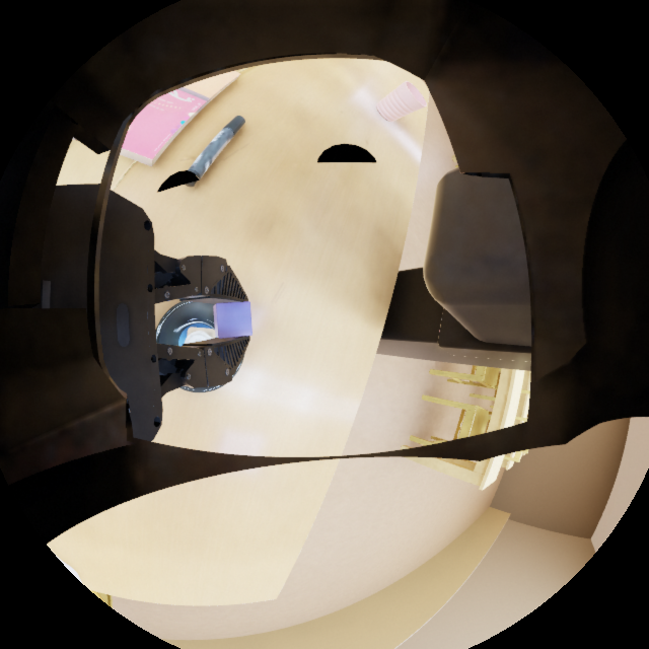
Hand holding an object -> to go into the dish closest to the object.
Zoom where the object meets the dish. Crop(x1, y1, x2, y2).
crop(120, 200, 330, 410)
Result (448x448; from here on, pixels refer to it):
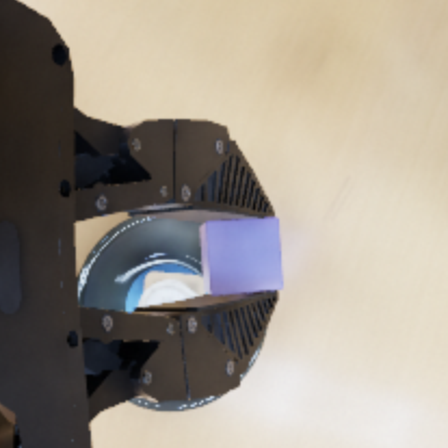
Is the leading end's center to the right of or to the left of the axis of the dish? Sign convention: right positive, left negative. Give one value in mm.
25.3
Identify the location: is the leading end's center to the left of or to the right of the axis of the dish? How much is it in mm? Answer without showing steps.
right, 25.3 mm
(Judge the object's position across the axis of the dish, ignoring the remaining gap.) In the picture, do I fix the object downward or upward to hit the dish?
Fix it downward in the picture.
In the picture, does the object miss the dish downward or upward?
It misses upward in the picture.
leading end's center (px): [234, 256]
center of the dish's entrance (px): [173, 312]
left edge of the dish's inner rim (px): [83, 315]
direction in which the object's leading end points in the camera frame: [-0.51, -0.01, 0.86]
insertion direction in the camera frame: [-0.58, -0.01, 0.82]
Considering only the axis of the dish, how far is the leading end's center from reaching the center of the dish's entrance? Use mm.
Can't tell exactly when looking along the axis: about 0 to 26 mm. A look from the side would help.
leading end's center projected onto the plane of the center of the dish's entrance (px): [224, 256]
